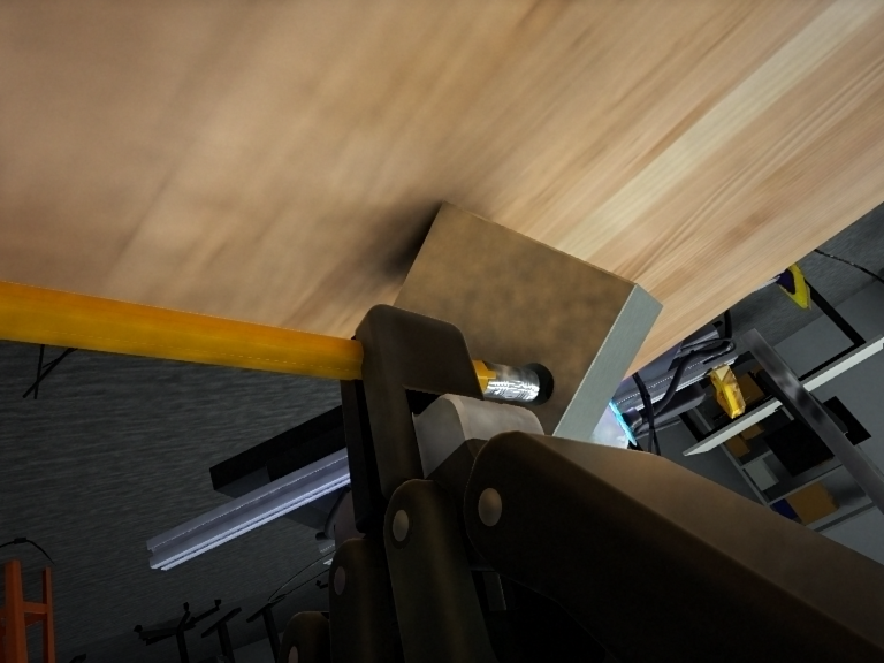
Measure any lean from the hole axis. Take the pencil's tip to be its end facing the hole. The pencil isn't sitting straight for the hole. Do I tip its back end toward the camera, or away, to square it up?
Toward
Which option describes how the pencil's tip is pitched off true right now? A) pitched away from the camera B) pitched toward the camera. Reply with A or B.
B
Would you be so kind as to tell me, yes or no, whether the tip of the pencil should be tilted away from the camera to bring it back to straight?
Yes
